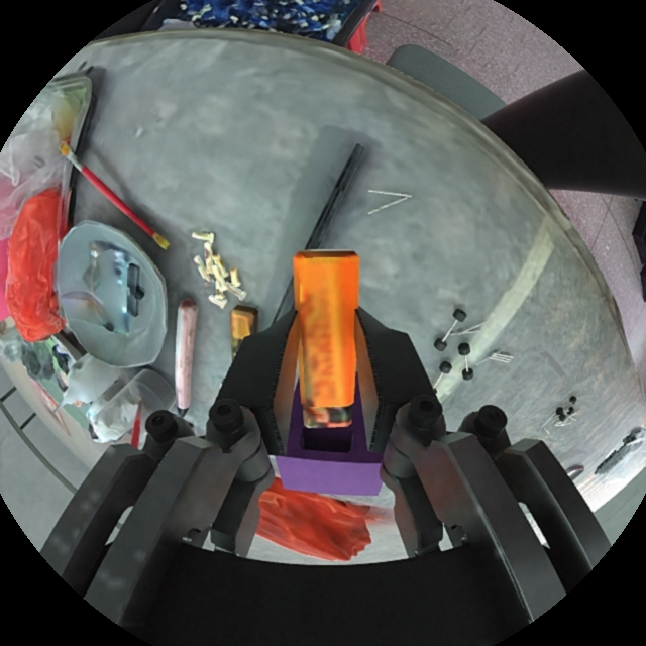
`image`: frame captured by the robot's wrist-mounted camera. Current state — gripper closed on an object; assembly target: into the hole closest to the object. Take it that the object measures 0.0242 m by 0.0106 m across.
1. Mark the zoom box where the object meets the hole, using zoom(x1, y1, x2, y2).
zoom(210, 230, 500, 520)
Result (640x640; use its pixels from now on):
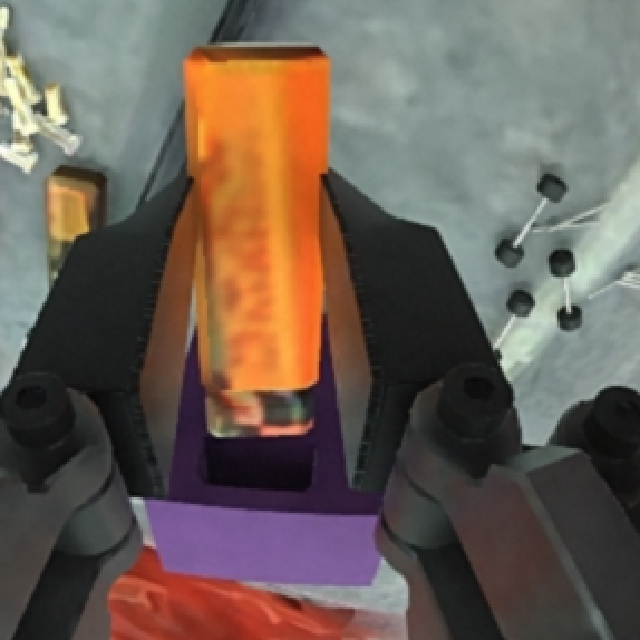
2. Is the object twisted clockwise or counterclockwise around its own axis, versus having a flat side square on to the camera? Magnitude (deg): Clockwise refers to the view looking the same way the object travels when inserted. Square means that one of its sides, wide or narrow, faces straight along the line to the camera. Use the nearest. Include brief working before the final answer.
Across its leading end, its midline runs from x=210, y=426 to x=308, y=423
Square to the camera, that would run from x=210, y=425 to x=308, y=425
So it's rolled about 2° counterclockwise
=> counterclockwise, 2°
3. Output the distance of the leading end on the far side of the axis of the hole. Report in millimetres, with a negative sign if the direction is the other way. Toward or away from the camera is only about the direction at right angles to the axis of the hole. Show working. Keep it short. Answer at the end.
Leading end at x=259, y=425, hole at x=256, y=464
Gap along the axis ≈ 14.3 mm
Pushed straight in, it lands at x=259, y=463
Its miss has a component of 1.3 px away from the camera
Scale that way ≈ 3.15 px/mm
Offset = 1.3 / 3.15 = 0.4 mm
=> 0.4
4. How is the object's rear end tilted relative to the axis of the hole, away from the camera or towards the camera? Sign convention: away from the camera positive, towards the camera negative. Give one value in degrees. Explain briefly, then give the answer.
If it were straight, the object would be seen about 41° from end-on
It's seen about 47° from end-on
Its rear end leans 47 - 41 = 6° away from the camera, so its leading end points towards the camera
=> 6
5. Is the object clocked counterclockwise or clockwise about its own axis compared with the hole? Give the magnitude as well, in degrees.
counterclockwise, 8°
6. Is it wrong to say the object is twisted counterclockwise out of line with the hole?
No
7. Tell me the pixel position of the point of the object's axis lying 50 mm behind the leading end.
x=258, y=222
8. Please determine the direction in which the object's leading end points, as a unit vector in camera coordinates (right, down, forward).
[0.01, 0.94, 0.35]
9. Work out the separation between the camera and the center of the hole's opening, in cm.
14.0 cm
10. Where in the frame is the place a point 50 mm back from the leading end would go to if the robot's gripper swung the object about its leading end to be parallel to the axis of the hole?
x=259, y=234
